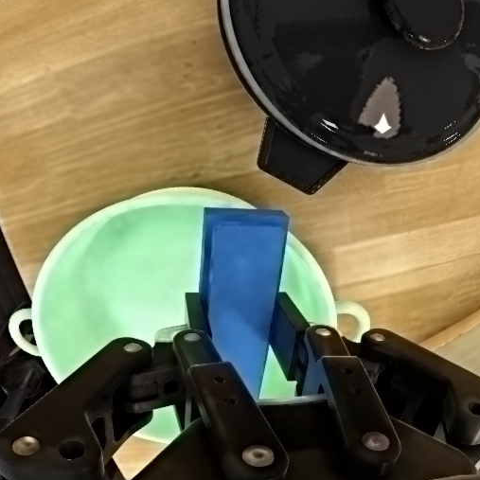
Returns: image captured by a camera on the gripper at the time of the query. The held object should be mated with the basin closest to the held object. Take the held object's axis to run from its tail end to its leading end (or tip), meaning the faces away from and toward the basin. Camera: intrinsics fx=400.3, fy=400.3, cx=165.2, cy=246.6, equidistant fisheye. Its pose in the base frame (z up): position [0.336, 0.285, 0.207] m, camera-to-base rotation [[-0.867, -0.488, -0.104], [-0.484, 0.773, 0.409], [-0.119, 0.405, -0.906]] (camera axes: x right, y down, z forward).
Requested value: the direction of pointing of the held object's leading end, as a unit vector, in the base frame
[0.09, 0.11, -0.99]

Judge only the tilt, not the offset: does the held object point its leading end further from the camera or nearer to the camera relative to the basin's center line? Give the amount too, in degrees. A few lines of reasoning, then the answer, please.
If it were straight, the held object would be seen about 34° from end-on
It's seen about 32° from end-on
Its tail end leans 34 - 32 = 2° nearer to the camera, so its leading end points further from the camera
Answer: further, 2 degrees

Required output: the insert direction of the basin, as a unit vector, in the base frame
[0.00, 0.00, -1.00]

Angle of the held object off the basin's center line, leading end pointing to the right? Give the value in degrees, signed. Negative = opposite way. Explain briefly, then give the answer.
Leading end at [232, 315]
10 mm back along its center line: [236, 327]
If it were straight, that would be at [233, 328]
The difference has a component of 3.2 px to the right
At about 2.4 px/mm, that's 3.2 / 2.4 = 1.3 mm
Its tail end leans asin(1.3 / 10) = 7° that way, so its leading end points to the left
Answer: -7

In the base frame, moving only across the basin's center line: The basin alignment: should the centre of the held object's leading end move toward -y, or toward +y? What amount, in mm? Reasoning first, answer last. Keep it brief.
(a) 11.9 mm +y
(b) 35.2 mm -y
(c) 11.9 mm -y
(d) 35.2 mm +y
Move to the right ≈ -23.7 mm, along [-0.87, -0.49, 0.00]
Move further from the camera ≈ 27.1 mm, along [-0.49, 0.87, 0.00]
y: -23.7 × -0.49 + 27.1 × 0.87 = 35.2 mm
Answer: d

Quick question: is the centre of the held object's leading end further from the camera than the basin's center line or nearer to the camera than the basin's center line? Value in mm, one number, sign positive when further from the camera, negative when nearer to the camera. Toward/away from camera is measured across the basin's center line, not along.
-27.1

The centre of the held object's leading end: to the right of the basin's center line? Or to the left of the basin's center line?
right
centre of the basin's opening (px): [179, 349]
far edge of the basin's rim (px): [176, 441]
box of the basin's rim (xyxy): [37, 205, 328, 442]
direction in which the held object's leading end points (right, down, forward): [-0.01, -0.36, 0.93]
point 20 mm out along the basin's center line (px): [175, 376]
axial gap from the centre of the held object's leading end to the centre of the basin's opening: 8.0 mm
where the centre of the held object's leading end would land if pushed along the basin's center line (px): [232, 305]
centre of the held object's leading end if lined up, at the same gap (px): [177, 359]
